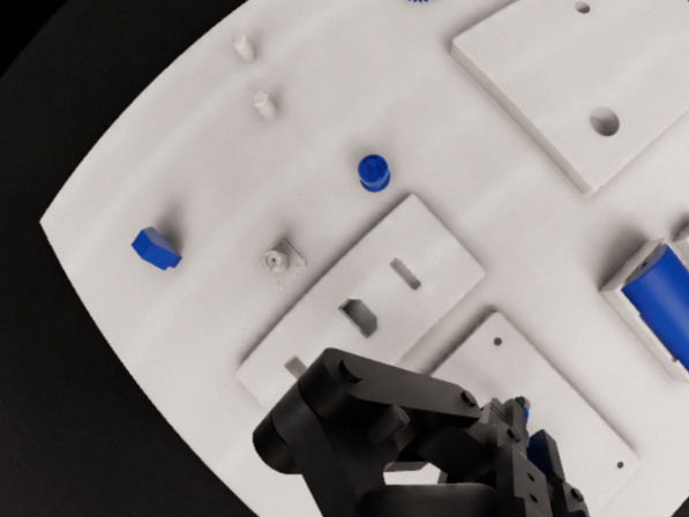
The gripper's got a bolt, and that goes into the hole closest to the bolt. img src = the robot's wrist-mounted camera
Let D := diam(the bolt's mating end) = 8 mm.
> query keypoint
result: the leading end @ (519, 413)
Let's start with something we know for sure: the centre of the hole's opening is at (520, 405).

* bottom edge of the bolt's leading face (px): (519, 421)
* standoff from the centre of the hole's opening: 14.4 mm
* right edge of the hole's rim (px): (530, 405)
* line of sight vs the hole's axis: 18°
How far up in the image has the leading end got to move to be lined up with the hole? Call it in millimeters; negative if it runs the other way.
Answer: 0.3
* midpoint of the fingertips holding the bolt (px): (514, 442)
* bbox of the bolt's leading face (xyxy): [510, 405, 528, 421]
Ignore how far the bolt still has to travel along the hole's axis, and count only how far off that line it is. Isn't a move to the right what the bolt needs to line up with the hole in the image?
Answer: Yes
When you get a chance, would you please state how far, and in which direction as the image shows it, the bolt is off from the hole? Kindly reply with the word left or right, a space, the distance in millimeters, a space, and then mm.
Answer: left 4.1 mm
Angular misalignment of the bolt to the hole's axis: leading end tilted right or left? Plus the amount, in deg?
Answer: Can't tell exactly from this view: somewhere between 5° left and 45° right. A closer look or another angle would help.
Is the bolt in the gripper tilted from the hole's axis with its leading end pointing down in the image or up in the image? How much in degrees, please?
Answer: Can't tell exactly from this view: somewhere between 49° up and 1° down. A closer look or another angle would help.
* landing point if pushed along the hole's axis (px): (512, 406)
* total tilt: 25°
